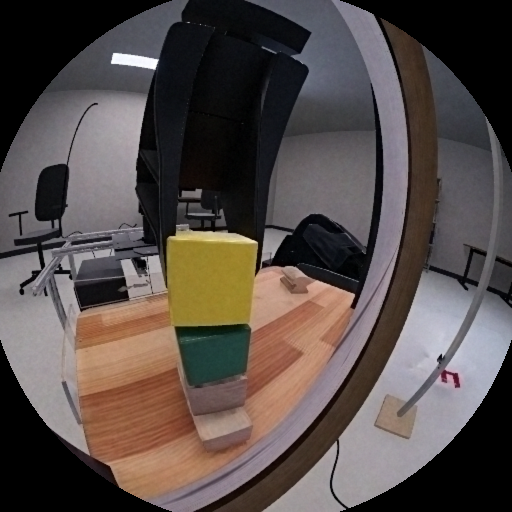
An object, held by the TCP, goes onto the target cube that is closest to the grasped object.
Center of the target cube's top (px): [206, 314]
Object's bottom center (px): [207, 307]
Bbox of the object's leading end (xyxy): [170, 293, 250, 327]
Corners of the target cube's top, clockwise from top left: [170, 300], [226, 293], [253, 328], [177, 343]
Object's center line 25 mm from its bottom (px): [208, 247]
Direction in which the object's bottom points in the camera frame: [-0.10, 0.98, 0.19]
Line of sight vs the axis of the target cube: 56°
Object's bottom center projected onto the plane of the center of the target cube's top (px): [207, 313]
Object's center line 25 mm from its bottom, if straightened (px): [206, 248]
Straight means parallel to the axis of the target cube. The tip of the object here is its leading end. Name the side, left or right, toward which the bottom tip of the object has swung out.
left
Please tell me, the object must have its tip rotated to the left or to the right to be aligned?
To the right.
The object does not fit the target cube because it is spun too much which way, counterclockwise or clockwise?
clockwise
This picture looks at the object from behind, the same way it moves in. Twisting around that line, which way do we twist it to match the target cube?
Counterclockwise.
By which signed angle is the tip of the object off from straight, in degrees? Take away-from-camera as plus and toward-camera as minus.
-5°
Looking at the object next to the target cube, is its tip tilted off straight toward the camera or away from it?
Its tip is tilted off toward the camera.
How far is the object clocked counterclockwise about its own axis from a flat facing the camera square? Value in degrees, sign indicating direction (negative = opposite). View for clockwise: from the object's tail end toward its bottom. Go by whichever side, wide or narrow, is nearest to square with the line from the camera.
+6
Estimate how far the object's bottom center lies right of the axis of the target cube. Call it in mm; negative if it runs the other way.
+0.3
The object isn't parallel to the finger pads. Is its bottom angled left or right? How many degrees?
Right, 1°
